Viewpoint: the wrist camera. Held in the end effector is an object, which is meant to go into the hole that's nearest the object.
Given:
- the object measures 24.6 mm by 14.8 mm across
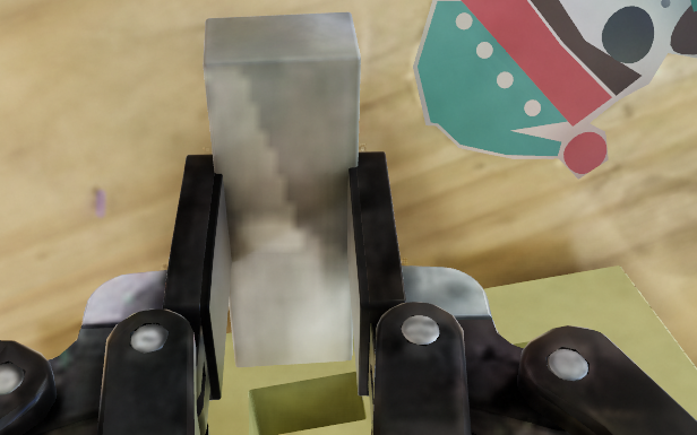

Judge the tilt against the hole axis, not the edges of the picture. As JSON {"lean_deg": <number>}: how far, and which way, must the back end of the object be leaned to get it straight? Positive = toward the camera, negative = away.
{"lean_deg": -14}
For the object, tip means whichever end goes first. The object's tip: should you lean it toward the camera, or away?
toward
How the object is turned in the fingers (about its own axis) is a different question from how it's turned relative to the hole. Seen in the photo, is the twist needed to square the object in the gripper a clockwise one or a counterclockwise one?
It's a clockwise twist.
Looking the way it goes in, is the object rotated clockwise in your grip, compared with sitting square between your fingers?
No
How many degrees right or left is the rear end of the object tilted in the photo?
6° right.
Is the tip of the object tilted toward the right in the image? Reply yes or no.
no
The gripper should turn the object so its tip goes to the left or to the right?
So the tip goes to the right.
